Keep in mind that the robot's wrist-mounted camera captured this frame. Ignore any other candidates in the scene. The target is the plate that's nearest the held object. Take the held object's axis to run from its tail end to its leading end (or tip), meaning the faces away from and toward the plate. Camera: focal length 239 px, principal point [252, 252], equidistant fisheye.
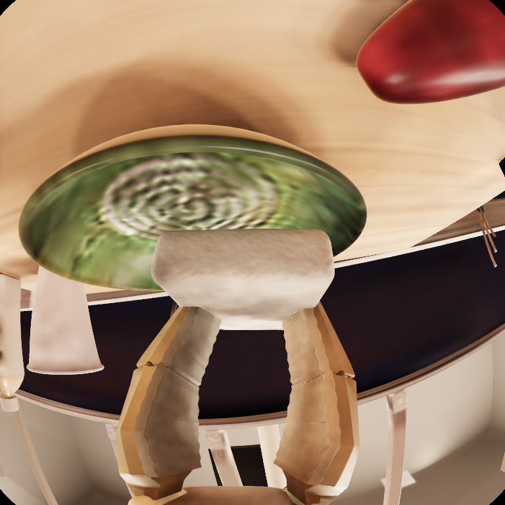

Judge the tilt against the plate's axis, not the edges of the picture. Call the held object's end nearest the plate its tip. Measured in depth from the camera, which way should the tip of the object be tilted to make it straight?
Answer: Toward the camera

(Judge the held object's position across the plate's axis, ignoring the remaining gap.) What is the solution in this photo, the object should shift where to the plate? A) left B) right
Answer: A

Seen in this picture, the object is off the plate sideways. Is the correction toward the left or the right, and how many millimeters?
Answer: Toward the left, 29.3 mm

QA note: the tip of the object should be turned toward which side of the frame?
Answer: Left

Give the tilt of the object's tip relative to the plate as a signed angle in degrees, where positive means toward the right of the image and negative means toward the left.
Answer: +9°

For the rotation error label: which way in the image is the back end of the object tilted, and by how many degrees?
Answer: Left, 9°

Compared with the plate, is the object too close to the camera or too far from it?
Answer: Too close

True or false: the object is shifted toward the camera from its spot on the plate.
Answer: True
